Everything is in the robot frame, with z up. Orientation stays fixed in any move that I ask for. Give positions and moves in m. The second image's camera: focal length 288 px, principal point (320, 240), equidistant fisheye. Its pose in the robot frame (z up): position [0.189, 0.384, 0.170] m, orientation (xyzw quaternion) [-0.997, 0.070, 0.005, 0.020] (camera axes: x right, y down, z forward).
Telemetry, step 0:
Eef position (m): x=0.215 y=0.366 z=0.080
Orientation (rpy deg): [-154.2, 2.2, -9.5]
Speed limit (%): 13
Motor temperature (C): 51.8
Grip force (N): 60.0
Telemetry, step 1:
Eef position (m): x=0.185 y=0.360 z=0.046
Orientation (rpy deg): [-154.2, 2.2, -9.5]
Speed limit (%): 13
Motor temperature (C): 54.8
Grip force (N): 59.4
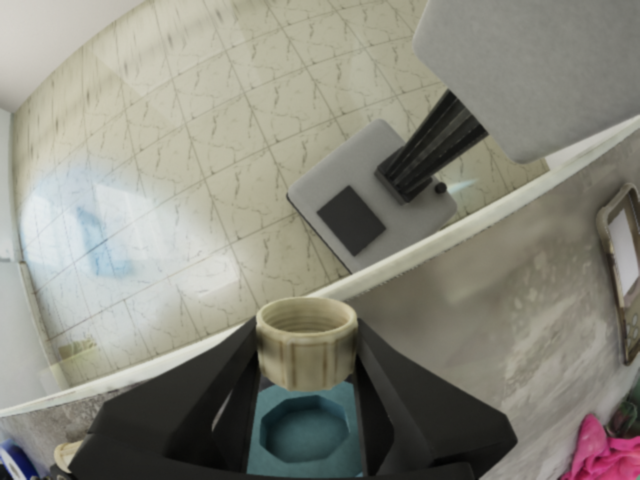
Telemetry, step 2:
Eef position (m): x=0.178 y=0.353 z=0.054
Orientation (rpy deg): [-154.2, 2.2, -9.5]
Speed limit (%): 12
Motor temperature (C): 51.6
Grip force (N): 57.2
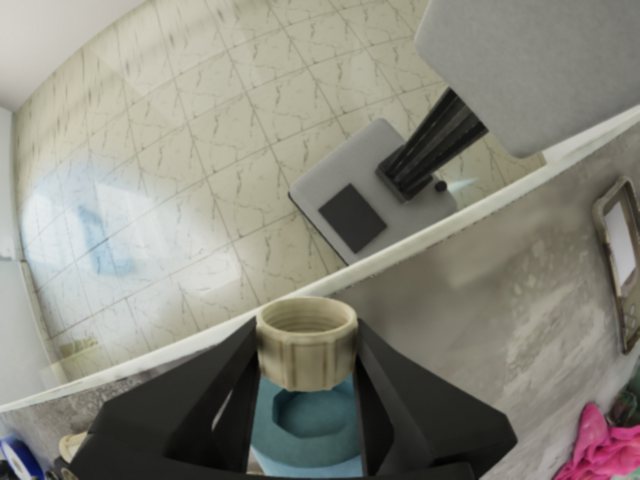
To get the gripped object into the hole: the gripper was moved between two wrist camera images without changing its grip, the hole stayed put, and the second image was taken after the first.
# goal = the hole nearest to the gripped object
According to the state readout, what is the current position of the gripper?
x=0.178 y=0.353 z=0.054
